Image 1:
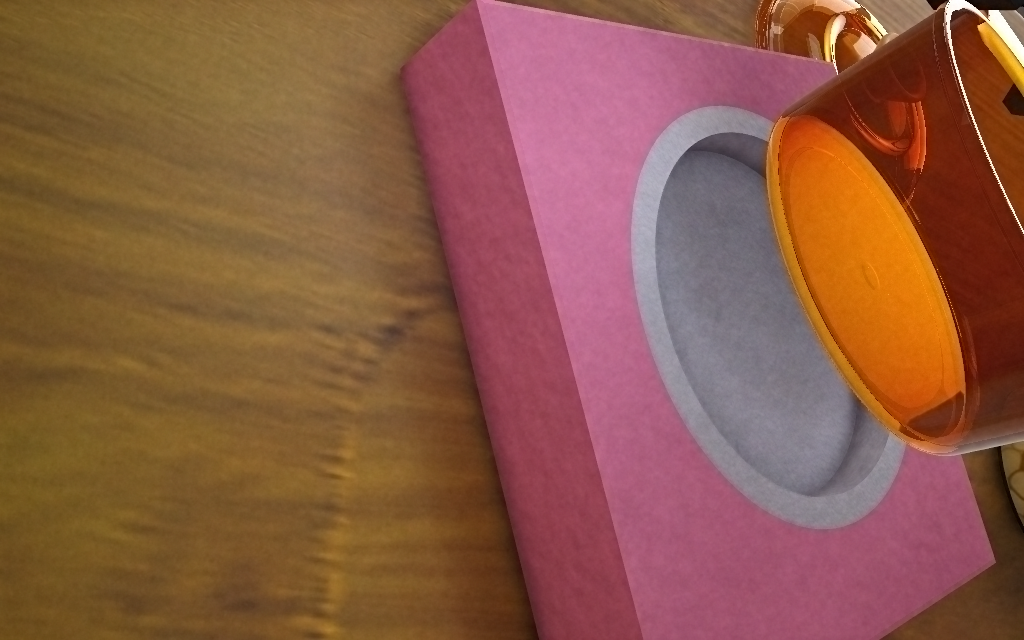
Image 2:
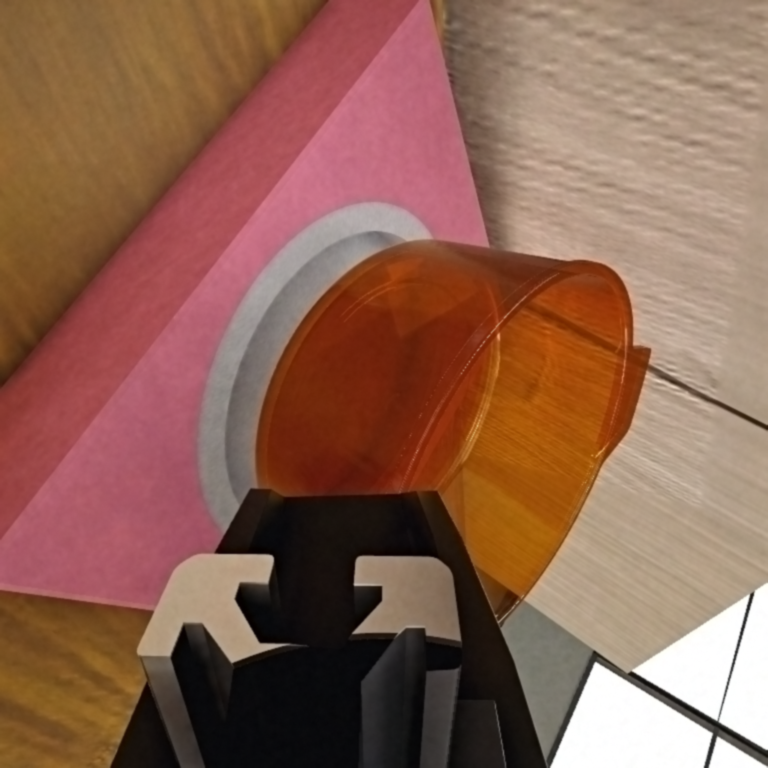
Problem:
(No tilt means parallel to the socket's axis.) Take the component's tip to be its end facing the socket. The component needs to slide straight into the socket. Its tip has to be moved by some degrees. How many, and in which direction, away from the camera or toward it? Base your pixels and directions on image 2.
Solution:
8 degrees, toward the camera.
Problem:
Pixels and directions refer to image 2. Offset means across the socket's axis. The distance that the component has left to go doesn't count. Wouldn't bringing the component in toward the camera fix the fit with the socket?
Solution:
No
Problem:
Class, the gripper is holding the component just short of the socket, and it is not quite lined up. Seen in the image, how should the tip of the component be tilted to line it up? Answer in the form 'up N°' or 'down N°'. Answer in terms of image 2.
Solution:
down 3°
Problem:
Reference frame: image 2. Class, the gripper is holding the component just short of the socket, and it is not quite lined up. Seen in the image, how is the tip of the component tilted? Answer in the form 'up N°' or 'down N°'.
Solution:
up 3°
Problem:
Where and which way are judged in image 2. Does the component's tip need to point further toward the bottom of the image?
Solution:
Yes
